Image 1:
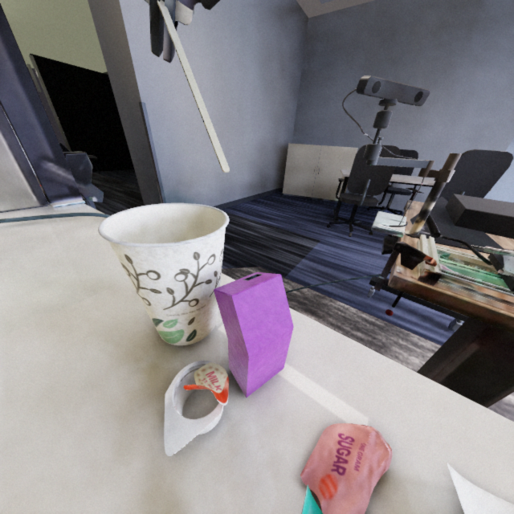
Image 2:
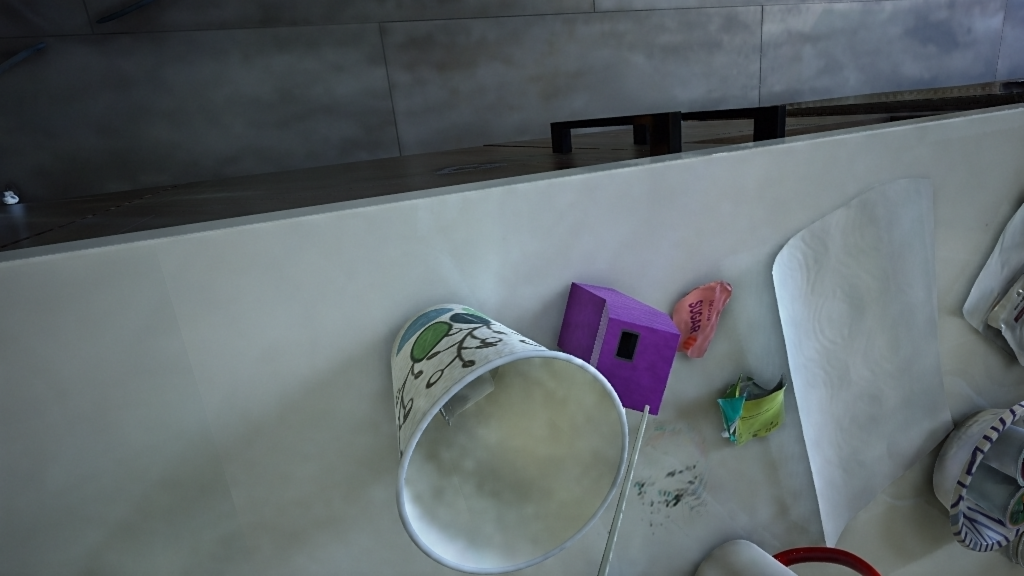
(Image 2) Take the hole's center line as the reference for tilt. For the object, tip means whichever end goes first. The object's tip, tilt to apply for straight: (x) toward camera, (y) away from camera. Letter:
x

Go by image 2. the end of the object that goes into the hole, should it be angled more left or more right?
left

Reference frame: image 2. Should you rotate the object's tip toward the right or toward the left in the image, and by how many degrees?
Toward the left, 10.4°

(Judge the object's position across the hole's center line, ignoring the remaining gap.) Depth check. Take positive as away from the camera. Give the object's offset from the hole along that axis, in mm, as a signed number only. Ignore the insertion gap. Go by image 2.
-1.6

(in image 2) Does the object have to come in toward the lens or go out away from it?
out
